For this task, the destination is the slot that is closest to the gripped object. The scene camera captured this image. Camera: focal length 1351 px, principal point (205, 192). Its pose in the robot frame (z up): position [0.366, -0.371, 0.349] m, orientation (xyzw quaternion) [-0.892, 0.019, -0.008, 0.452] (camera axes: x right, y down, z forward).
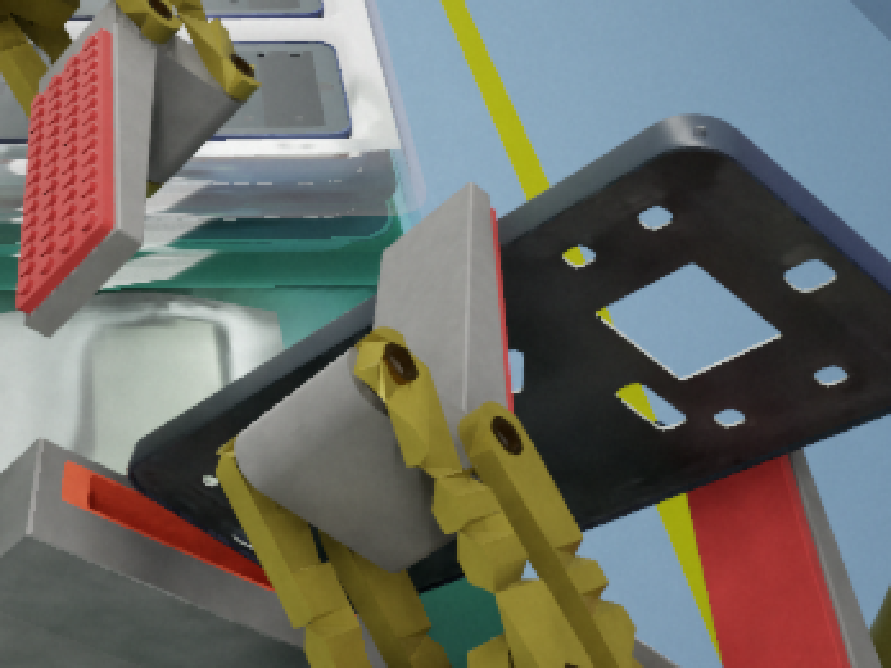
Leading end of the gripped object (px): (238, 537)
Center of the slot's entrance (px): (217, 547)
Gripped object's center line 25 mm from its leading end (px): (304, 505)
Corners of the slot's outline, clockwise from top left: (90, 473), (334, 583), (336, 616), (87, 507)
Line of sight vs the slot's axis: 48.1 degrees
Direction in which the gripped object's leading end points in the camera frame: [-0.59, 0.46, 0.66]
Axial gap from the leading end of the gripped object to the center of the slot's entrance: 9 mm
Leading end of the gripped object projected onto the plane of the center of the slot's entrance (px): (216, 554)
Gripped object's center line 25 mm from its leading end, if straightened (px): (304, 489)
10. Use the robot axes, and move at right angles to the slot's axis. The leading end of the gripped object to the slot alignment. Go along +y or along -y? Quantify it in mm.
2 mm +y
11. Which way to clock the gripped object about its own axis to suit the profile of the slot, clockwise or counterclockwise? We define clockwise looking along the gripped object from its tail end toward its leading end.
Counterclockwise
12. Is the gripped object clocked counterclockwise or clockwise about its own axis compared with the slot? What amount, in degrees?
7.3 degrees clockwise
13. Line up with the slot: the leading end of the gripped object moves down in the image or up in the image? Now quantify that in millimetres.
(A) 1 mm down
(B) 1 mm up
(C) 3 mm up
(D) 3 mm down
B
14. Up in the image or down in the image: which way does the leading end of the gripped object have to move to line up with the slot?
Up
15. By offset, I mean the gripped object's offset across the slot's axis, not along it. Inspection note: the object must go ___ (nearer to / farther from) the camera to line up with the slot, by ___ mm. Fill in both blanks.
Farther from, 2 mm
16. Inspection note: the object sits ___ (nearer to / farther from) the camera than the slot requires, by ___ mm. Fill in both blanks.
Nearer to, 2 mm
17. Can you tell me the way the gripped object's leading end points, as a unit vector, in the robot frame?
[-0.58, 0.28, -0.76]
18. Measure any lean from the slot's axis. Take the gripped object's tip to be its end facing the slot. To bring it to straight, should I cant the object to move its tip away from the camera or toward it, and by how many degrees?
Tip toward the camera, 7.1°
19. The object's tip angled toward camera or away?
away
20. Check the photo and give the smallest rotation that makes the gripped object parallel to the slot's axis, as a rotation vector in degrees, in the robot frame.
[-8, 0, 6]
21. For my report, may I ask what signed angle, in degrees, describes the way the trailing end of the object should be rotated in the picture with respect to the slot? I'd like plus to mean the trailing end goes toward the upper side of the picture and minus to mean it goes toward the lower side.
+6.8°
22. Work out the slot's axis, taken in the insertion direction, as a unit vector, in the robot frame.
[-0.60, 0.11, -0.79]
